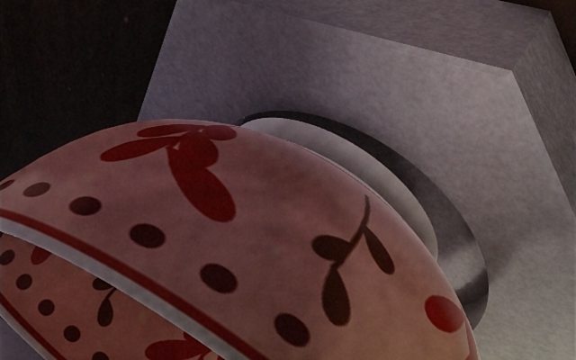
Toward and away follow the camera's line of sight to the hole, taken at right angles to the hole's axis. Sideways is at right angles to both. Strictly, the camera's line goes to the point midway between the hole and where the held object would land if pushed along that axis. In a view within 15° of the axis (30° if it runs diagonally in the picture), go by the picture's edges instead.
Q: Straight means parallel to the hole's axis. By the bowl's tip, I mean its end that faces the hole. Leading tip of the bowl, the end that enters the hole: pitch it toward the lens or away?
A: Away

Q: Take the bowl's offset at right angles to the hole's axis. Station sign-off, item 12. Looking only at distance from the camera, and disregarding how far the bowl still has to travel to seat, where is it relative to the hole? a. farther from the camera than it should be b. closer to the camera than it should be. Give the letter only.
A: b

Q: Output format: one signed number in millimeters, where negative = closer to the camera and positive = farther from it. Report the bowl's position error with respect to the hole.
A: -15.2
